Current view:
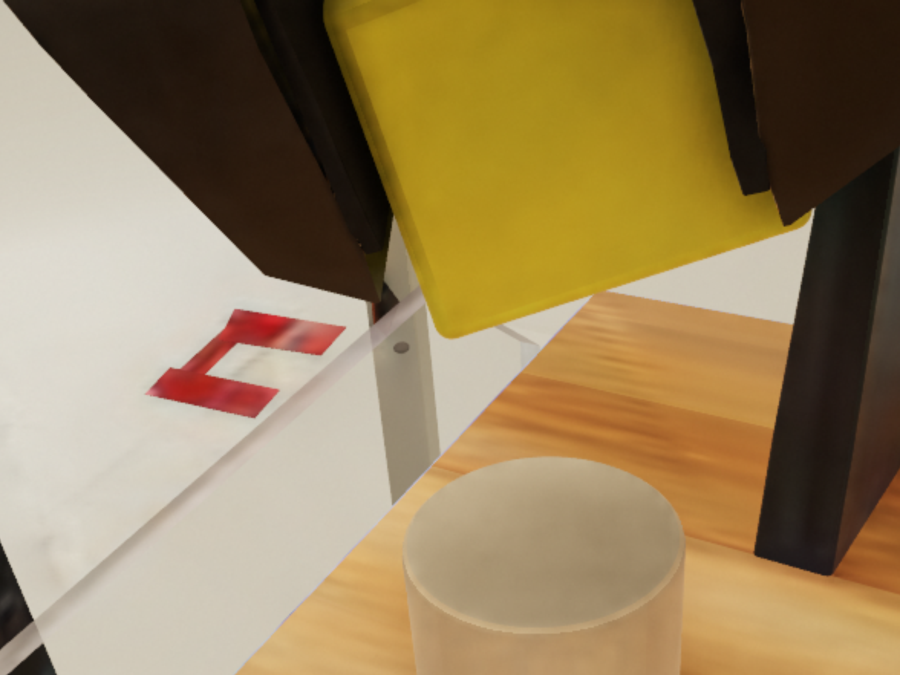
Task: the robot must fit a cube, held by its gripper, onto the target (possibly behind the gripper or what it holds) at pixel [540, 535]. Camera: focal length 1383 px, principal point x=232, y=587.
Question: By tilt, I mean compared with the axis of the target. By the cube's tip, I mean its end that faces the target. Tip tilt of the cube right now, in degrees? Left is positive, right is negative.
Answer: -12°

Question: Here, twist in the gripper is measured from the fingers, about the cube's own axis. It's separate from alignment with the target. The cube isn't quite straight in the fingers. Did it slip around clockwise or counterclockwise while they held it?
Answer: It slipped around counterclockwise, 13 degrees.

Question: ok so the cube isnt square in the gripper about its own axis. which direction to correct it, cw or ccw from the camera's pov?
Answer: cw

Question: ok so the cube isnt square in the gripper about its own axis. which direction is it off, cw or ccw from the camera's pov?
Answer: ccw

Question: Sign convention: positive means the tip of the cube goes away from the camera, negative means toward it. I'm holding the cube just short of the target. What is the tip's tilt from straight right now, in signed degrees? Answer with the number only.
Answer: 3

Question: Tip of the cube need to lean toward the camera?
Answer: Yes

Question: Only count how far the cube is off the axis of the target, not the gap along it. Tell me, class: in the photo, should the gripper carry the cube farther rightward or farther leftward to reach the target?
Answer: It should carry it farther leftward.

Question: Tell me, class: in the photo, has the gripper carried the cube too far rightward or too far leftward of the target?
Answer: It has carried it too far rightward.
